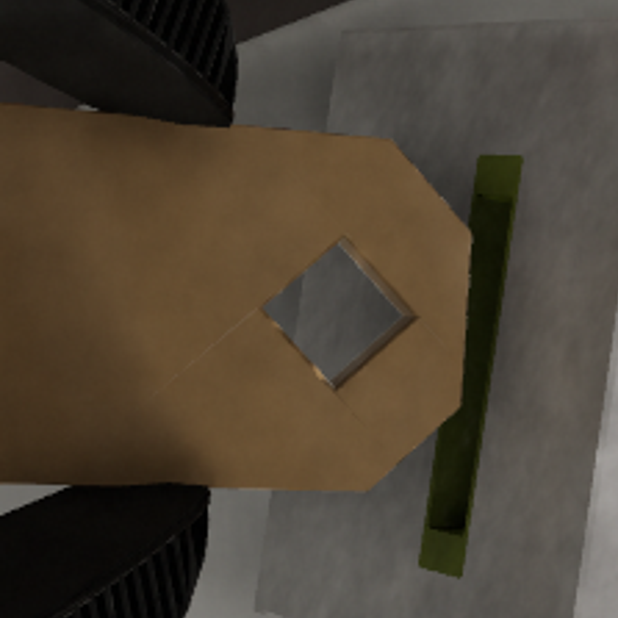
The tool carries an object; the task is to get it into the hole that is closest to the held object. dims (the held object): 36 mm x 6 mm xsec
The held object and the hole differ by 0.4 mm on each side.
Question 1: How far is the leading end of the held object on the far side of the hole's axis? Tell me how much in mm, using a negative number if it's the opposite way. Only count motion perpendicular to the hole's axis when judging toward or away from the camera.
-4.5
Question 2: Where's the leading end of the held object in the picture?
(460, 319)
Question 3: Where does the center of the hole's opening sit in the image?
(470, 362)
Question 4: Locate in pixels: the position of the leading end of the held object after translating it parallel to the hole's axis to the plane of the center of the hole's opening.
(500, 325)
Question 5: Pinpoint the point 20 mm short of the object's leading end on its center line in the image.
(263, 307)
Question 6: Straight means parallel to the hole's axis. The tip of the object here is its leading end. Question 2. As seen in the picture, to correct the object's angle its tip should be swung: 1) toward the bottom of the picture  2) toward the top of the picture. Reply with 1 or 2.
1
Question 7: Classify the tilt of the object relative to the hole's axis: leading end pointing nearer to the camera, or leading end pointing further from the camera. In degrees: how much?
Nearer, 21°
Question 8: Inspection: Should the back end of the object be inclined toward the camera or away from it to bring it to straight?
The back end should be inclined 21° toward the camera.
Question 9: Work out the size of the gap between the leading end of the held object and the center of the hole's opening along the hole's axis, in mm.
5.2 mm
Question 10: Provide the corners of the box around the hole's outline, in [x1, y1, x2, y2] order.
[427, 193, 513, 536]
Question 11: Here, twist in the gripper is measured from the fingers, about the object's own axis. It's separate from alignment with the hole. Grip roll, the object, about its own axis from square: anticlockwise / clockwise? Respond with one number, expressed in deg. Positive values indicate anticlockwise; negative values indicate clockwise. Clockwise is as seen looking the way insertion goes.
1
